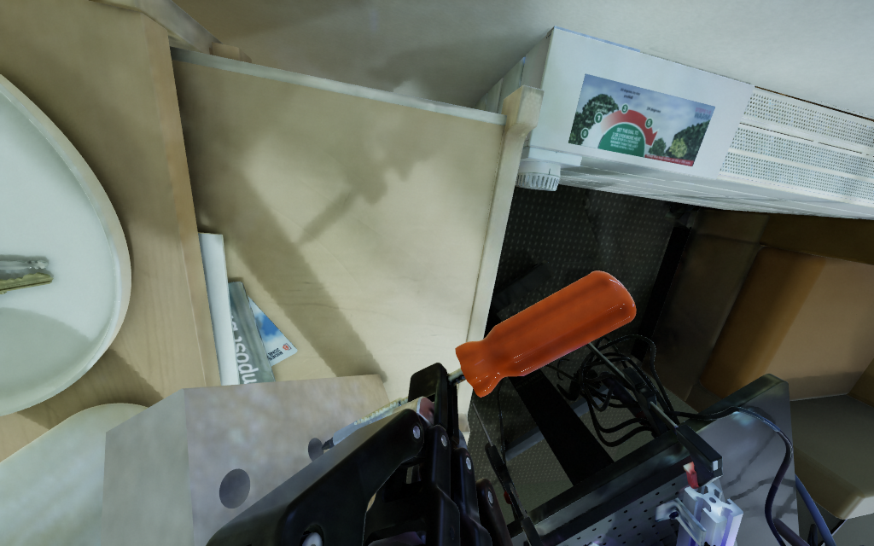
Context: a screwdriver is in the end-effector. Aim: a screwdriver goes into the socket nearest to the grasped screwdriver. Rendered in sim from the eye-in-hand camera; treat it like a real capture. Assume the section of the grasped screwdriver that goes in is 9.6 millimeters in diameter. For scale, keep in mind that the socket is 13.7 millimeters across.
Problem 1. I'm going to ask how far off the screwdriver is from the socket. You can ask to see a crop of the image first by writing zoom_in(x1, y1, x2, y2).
zoom_in(280, 410, 380, 510)
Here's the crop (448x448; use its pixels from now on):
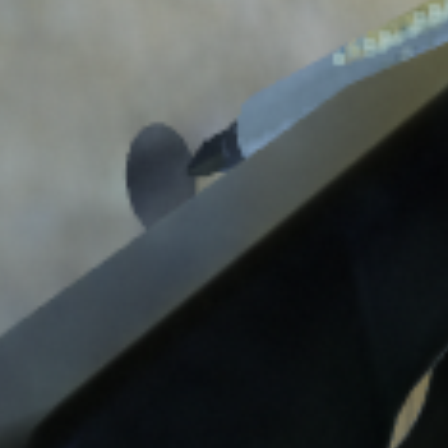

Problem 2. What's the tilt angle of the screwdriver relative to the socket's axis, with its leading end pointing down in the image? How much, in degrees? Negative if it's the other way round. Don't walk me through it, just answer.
-1

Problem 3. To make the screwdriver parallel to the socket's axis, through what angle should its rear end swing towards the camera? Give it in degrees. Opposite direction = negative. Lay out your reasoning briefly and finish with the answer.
Leading end at (188,171)
30 mm back along its center line: (364,78)
If it were straight, that would be at (378,64)
The difference has a component of 16.7 px closer to the camera
At about 4.0 px/mm, that's 16.7 / 4.0 = 4.2 mm
Its rear end leans asin(4.2 / 30) = 8° that way, so its leading end points farther from the camera
=> -8

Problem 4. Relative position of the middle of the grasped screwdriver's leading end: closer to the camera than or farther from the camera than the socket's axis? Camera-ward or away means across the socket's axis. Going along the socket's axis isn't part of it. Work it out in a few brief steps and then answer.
Leading end at (188,171), socket at (162,178)
Gap along the axis ≈ 1.4 mm
Pushed straight in, it lands at (180,176)
Its miss has a component of 18.1 px farther from the camera
Scale that way ≈ 5.32 px/mm
Offset = 18.1 / 5.32 = 3.4 mm
=> Farther
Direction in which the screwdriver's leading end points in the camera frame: [-0.84, 0.52, 0.16]
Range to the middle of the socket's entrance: 20.1 cm
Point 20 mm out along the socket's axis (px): (291,106)
